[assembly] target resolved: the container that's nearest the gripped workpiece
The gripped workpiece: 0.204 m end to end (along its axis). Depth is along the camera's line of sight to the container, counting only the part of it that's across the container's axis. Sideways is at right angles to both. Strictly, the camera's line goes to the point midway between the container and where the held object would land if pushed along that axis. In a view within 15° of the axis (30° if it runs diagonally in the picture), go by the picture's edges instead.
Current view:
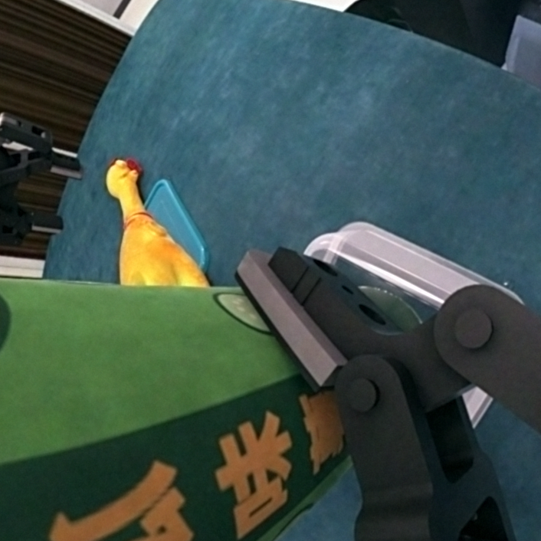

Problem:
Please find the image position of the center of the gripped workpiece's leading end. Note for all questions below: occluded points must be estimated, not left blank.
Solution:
(365, 351)

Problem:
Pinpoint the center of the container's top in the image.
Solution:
(363, 349)

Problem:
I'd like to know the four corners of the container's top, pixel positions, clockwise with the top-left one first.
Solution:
(312, 232), (500, 329), (418, 467), (261, 357)

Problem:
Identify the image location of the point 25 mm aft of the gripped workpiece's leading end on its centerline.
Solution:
(345, 360)

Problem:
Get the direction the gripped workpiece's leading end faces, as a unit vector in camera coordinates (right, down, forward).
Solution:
[0.37, 0.10, 0.93]

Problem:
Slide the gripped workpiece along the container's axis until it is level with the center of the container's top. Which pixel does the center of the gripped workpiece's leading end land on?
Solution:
(370, 349)

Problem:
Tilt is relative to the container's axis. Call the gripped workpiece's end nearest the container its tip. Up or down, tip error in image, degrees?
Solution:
Up 2°

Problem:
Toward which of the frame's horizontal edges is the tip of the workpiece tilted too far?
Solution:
Toward the top edge

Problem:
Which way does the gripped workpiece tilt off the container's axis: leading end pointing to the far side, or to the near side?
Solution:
Far side

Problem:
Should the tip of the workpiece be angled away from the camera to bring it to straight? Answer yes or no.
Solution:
no

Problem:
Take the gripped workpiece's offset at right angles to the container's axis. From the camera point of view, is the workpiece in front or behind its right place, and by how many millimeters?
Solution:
In front, 4 mm

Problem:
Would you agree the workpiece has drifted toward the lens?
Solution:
Yes

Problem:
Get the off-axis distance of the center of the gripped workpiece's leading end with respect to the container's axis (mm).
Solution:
4
